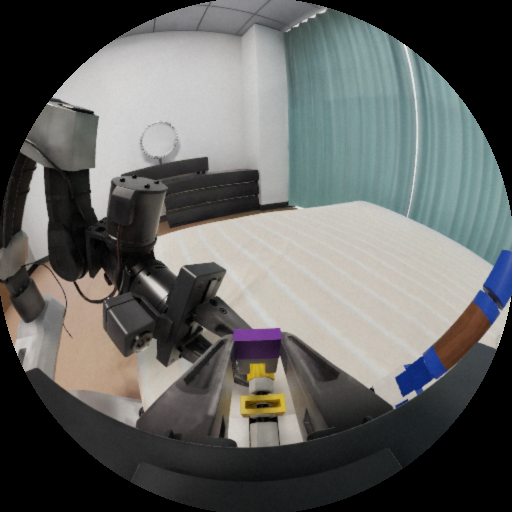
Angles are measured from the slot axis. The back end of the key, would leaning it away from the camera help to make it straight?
No

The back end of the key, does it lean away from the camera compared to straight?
Yes

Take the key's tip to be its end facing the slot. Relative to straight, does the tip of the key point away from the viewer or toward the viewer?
toward

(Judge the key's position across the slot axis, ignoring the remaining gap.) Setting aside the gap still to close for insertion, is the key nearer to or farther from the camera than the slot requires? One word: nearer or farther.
farther

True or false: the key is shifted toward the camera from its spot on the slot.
False

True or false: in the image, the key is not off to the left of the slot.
False
